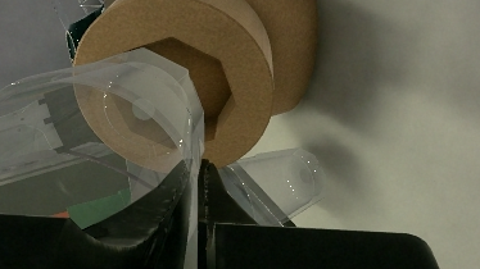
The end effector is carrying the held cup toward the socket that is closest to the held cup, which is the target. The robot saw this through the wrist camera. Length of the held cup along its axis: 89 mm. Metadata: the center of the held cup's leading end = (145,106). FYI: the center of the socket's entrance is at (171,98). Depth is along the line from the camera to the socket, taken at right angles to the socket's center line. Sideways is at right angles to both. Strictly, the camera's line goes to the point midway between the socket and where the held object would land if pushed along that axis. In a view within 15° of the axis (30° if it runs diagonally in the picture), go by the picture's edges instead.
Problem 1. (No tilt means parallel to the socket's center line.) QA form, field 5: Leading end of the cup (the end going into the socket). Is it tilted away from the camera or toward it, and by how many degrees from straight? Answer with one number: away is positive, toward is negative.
10.1°

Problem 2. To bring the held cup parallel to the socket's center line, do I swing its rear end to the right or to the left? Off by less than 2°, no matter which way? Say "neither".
Right

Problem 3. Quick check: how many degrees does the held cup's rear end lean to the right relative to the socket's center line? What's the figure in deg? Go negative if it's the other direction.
-4.5
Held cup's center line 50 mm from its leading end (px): (116,144)
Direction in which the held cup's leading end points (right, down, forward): [0.10, -0.41, 0.91]
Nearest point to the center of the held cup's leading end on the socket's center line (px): (167,110)
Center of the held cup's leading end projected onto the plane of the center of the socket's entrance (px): (150,95)
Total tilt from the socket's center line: 11.0°
